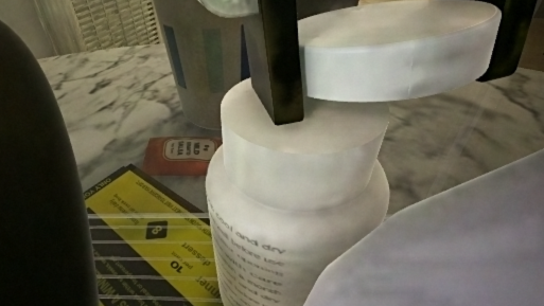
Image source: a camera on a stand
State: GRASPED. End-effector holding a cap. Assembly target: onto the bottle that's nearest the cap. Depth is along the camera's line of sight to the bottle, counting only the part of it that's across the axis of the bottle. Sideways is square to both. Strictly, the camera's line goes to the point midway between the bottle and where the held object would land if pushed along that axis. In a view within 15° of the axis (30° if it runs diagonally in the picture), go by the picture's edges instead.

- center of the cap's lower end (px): (369, 65)
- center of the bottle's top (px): (300, 103)
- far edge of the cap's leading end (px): (369, 42)
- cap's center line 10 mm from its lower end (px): (371, 25)
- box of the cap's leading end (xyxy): [277, 40, 488, 102]
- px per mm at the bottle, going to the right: 4.1
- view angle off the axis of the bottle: 59°
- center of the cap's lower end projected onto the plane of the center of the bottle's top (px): (365, 83)
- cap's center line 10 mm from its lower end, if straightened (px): (378, 26)
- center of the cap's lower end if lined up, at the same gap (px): (301, 85)
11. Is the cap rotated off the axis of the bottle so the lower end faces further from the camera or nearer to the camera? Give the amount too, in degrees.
nearer, 6°
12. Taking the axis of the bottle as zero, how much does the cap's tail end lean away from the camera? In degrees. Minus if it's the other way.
6
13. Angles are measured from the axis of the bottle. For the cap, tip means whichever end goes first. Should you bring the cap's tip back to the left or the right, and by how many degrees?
The left, 8°
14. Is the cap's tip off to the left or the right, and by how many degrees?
The right, 8°
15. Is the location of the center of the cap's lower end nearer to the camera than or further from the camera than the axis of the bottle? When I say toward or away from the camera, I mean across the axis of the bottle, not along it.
further
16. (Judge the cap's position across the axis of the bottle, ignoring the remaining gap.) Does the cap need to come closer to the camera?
Yes.
